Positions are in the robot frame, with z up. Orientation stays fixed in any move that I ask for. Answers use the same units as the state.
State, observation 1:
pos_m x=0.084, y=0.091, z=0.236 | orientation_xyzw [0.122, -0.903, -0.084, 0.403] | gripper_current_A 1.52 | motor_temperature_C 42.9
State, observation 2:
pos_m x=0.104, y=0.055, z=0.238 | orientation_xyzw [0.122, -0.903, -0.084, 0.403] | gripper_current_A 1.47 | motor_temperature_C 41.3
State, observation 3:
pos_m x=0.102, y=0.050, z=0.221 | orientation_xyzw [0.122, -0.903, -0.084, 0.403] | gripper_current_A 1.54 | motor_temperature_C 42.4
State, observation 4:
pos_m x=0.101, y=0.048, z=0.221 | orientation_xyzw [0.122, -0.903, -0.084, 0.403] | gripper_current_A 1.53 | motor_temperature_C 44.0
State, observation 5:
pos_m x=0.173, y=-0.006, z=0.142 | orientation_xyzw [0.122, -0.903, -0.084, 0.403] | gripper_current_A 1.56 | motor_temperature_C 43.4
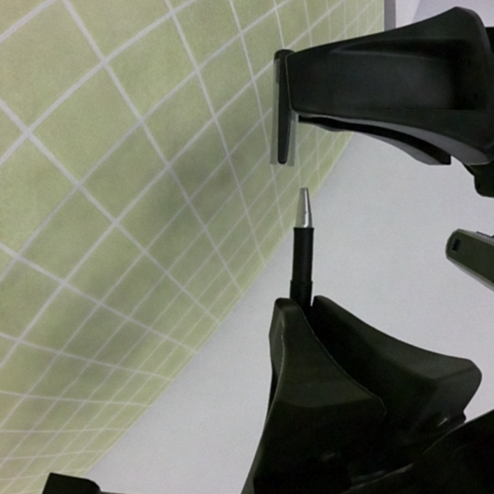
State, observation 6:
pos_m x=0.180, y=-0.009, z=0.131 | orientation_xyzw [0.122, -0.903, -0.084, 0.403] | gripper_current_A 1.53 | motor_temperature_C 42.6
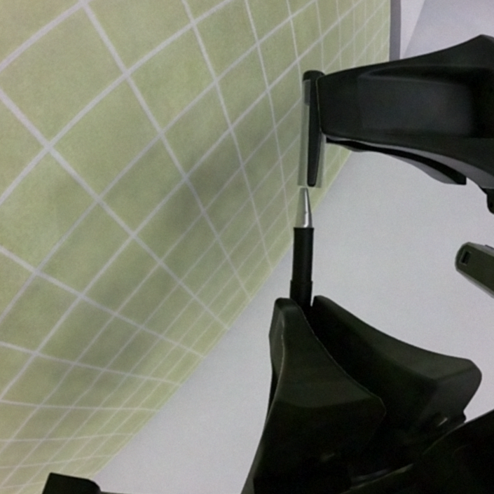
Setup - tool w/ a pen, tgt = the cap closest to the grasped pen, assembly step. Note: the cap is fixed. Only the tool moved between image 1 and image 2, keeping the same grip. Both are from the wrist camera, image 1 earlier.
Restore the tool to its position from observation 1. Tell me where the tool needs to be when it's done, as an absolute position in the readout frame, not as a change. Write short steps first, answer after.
Now at x=0.180, y=-0.009, z=0.131
Move by x=-0.096, y=0.100, z=0.105
x: 0.180 - 0.096 = 0.084
y: -0.009 + 0.100 = 0.091
z: 0.131 + 0.105 = 0.236
So: x=0.084, y=0.091, z=0.236
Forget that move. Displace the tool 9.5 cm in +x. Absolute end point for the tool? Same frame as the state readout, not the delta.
x=0.275, y=-0.009, z=0.131
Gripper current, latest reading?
1.53 A
